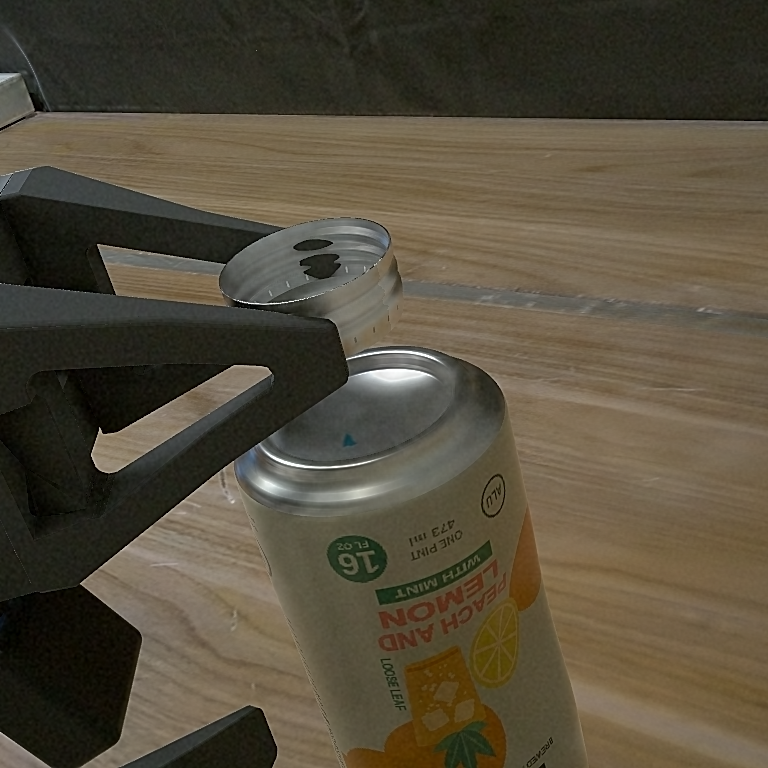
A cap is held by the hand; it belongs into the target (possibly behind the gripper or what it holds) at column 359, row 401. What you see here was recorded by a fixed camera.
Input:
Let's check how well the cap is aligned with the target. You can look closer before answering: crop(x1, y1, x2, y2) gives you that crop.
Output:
crop(230, 170, 610, 550)
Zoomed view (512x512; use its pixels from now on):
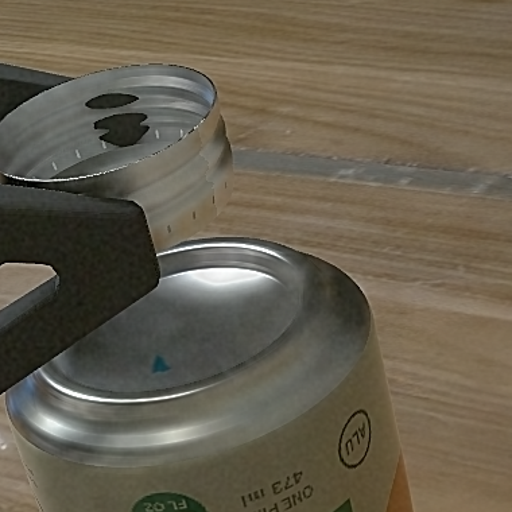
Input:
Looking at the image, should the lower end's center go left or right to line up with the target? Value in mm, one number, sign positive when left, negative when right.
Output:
-2.8
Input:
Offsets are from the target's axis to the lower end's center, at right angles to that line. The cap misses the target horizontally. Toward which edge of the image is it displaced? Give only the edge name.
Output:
left
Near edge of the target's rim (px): (195, 378)
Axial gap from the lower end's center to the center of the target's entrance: 21.8 mm
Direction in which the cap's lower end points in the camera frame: [0.23, 0.83, 0.51]
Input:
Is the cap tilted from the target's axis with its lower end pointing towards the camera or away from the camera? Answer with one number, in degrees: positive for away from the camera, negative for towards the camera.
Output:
+1
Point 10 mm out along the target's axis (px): (160, 263)
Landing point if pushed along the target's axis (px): (159, 318)
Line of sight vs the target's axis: 60°
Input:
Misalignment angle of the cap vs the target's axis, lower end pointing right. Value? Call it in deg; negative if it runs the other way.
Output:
0
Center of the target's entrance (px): (174, 312)
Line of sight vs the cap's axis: 63°
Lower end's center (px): (126, 209)
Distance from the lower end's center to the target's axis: 2.8 mm
